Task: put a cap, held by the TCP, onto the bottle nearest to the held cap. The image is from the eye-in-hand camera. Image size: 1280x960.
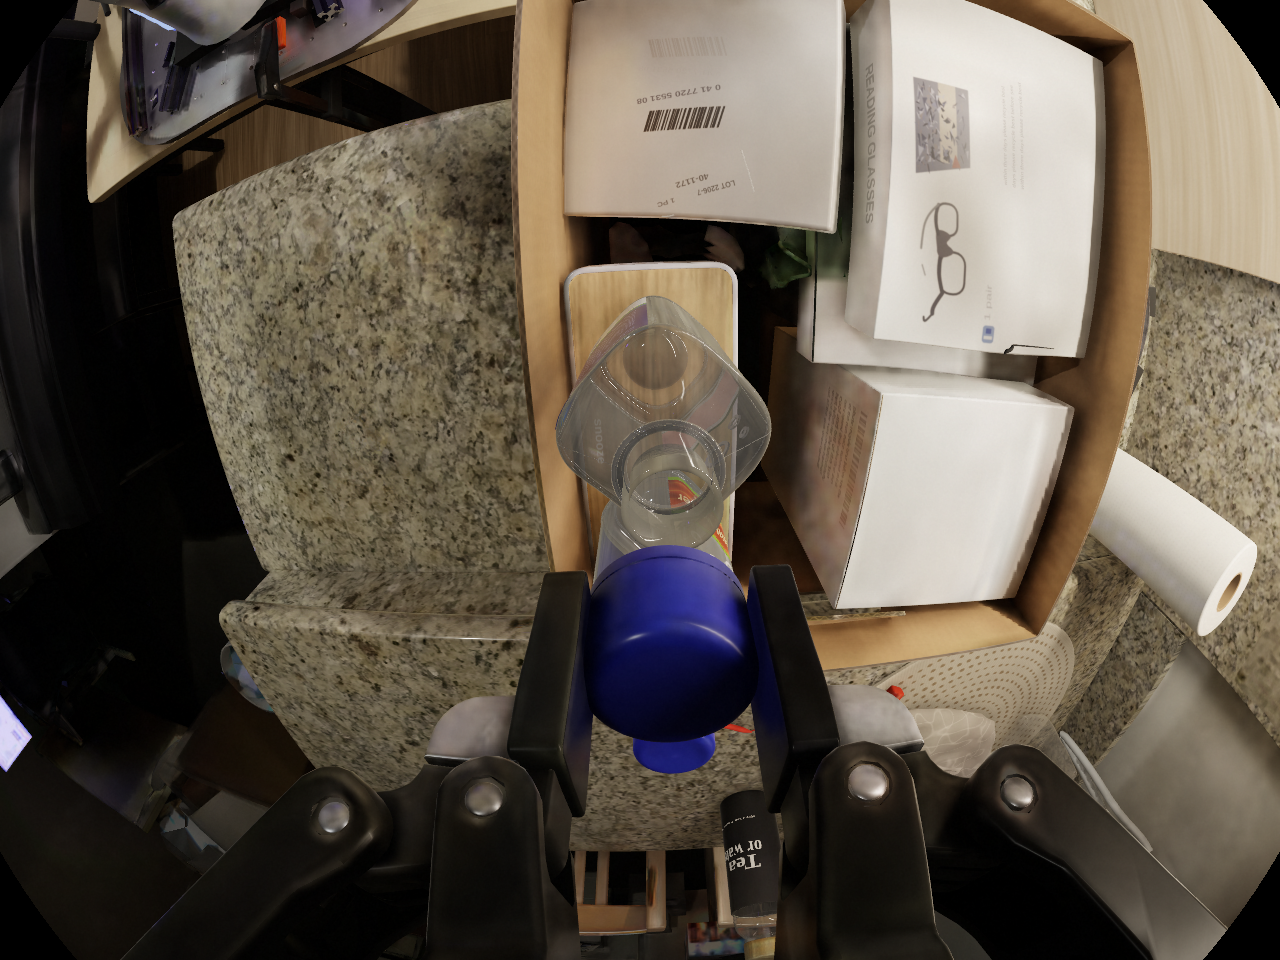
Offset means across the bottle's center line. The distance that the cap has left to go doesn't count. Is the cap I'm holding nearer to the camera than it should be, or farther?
It's farther than it should be.
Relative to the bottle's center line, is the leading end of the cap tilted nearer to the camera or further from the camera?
Further
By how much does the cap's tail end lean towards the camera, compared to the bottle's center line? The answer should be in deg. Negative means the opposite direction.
2
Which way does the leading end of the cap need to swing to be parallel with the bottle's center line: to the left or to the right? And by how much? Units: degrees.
Left, 1°
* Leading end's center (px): (666, 611)
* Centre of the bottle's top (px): (672, 510)
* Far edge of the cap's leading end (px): (671, 666)
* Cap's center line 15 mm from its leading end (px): (668, 665)
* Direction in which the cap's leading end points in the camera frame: [0.02, -0.41, 0.91]
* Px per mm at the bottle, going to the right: 4.1
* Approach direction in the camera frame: [0.00, -0.43, 0.90]
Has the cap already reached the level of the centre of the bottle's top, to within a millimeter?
No
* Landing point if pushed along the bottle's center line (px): (661, 524)
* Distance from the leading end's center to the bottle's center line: 4.8 mm
